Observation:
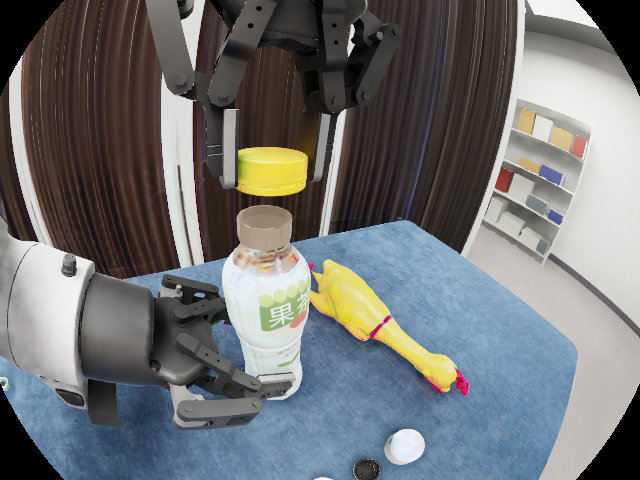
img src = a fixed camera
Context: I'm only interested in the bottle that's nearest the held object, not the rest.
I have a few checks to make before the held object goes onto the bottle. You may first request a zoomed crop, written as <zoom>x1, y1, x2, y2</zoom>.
<zoom>180, 130, 320, 270</zoom>
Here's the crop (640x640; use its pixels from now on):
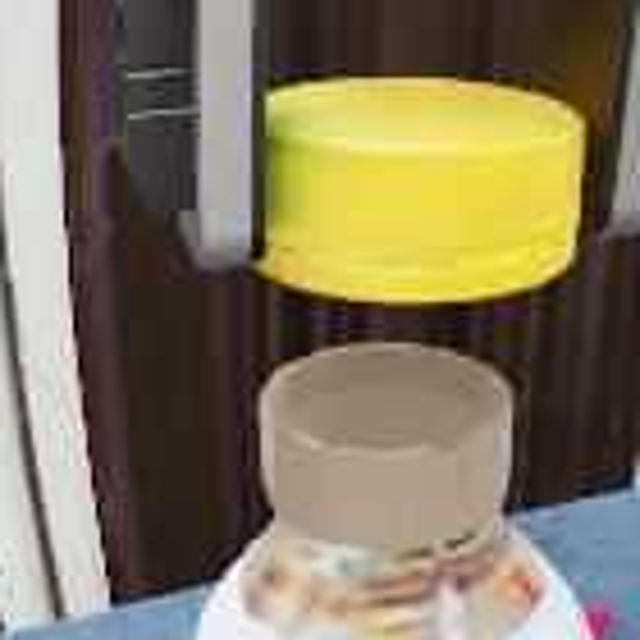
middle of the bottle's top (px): (387, 393)
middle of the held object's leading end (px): (407, 244)
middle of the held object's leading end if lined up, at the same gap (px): (391, 228)
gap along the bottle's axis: 22.7 mm

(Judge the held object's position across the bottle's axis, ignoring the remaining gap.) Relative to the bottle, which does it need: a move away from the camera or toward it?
away

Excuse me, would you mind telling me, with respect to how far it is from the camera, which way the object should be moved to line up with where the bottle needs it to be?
Farther from the camera
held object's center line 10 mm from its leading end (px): (411, 162)
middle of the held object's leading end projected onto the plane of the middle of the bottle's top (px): (403, 415)
